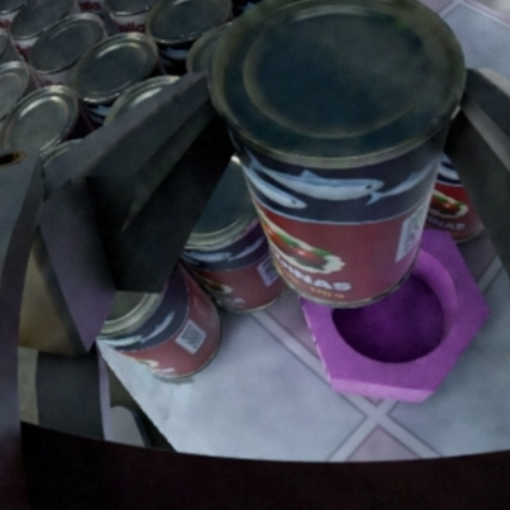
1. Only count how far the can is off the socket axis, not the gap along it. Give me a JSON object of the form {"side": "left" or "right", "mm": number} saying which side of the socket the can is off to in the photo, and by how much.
{"side": "left", "mm": 22.1}
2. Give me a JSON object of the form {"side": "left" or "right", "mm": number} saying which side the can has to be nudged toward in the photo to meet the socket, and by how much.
{"side": "right", "mm": 22.1}
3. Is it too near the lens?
No
